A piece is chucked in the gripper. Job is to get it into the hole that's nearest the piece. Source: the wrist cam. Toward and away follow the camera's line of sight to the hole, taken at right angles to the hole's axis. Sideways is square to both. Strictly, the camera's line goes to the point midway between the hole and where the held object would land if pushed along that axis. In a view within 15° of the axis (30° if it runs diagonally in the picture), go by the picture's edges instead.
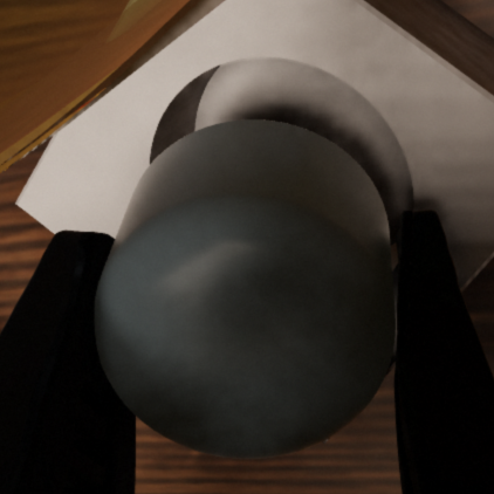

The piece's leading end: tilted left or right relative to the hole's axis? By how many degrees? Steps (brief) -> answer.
Leading end at (257, 240)
20 mm back along its center line: (243, 333)
If it were straight, that would be at (195, 317)
The difference has a component of 46.6 px right
At about 9.18 px/mm, that's 46.6 / 9.18 = 5.1 mm
Its back end leans asin(5.1 / 20) = 15° that way, so its leading end points left
=> Left, 15 degrees

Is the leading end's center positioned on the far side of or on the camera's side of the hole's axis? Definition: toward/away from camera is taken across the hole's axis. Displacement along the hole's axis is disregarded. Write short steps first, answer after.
Leading end at (257, 240), hole at (276, 192)
Gap along the axis ≈ 5.9 mm
Pushed straight in, it lands at (272, 221)
Its miss has a component of 25.2 px away from the camera
Scale that way ≈ 6.47 px/mm
Offset = 25.2 / 6.47 = 3.9 mm
=> Far side
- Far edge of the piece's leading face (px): (187, 329)
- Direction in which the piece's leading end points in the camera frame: [0.04, -0.38, 0.93]
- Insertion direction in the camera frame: [0.30, -0.30, 0.91]
